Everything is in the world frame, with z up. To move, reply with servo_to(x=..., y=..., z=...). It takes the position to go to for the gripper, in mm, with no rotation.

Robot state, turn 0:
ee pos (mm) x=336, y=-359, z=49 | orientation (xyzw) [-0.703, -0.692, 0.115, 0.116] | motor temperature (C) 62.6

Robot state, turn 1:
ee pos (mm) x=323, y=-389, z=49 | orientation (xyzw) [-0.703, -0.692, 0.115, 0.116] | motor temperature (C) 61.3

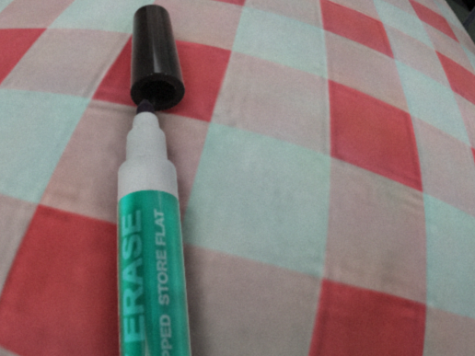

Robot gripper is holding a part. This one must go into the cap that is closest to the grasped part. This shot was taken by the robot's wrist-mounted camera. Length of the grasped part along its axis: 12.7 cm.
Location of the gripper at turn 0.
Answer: x=336, y=-359, z=49

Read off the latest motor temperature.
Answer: 61.3 C
